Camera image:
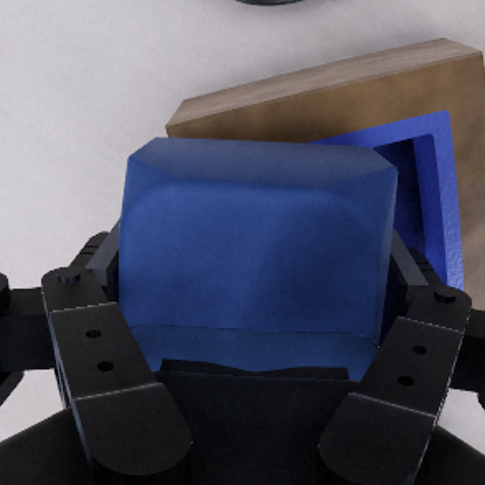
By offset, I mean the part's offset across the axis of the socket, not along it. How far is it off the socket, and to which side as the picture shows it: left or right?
29 mm to the left

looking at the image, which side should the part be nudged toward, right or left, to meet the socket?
right

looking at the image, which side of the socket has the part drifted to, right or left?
left

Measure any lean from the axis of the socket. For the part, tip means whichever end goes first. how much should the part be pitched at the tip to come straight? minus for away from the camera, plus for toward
+8°

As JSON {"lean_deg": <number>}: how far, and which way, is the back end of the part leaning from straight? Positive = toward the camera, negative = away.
{"lean_deg": 8}

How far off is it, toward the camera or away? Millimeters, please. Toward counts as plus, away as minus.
+11 mm

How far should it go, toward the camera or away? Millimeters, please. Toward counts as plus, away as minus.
-11 mm

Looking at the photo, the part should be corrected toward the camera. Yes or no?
No

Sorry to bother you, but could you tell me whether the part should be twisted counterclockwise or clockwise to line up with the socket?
Counterclockwise

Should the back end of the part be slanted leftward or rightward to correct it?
It should be slanted leftward.
